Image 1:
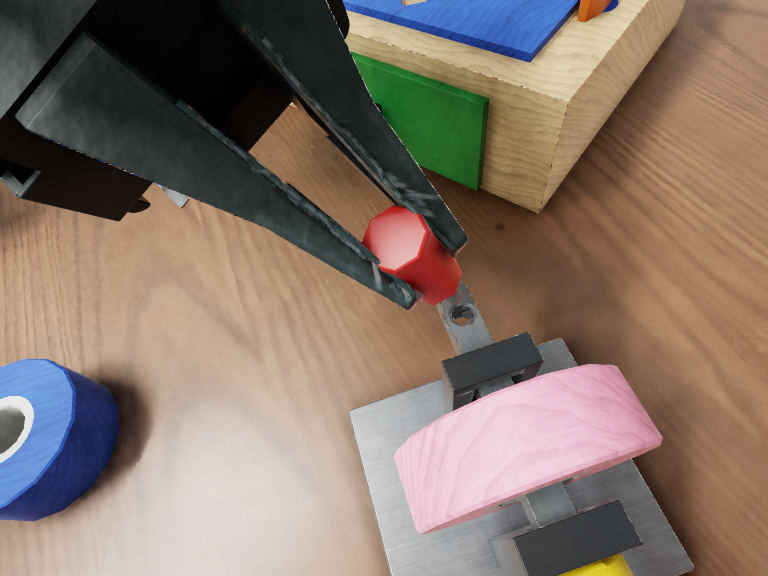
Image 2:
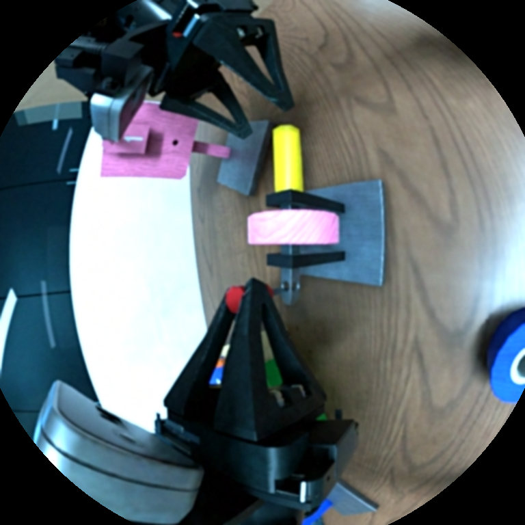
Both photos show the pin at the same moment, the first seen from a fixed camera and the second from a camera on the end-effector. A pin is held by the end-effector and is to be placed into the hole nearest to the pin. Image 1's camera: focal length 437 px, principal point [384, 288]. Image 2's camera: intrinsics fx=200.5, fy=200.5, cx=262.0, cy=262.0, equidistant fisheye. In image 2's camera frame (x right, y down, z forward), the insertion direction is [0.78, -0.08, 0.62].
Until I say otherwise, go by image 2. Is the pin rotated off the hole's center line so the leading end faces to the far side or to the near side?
Far side
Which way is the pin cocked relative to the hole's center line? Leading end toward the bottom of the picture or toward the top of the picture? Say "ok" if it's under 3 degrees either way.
ok
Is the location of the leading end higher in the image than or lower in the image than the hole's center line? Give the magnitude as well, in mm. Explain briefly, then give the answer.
Leading end at [282, 290], hole at [285, 286]
Gap along the axis ≈ 4.7 mm
Pushed straight in, it lands at [286, 289]
Its miss has a component of 3.4 px toward the bottom of the picture
Scale that way ≈ 1.25 px/mm
Offset = 3.4 / 1.25 = 2.7 mm
=> Lower, 2.7 mm
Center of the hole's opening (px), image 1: [462, 313]
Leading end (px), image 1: [457, 301]
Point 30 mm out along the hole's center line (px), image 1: [465, 264]
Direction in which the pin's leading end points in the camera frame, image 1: [0.39, 0.27, 0.88]
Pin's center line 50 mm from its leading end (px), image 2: [242, 298]
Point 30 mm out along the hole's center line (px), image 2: [255, 292]
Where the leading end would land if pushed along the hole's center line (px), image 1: [457, 307]
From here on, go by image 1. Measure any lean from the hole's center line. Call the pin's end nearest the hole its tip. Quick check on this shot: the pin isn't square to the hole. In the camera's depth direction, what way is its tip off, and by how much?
Away from the camera, 15°
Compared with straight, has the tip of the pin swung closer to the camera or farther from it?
farther
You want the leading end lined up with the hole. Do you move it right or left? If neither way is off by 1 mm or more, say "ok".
Right
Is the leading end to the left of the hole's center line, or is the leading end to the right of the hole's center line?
Left
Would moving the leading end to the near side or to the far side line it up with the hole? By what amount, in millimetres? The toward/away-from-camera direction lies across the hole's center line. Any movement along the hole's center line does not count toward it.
Near side, 2.1 mm
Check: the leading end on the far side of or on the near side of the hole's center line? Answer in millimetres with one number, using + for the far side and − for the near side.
2.1
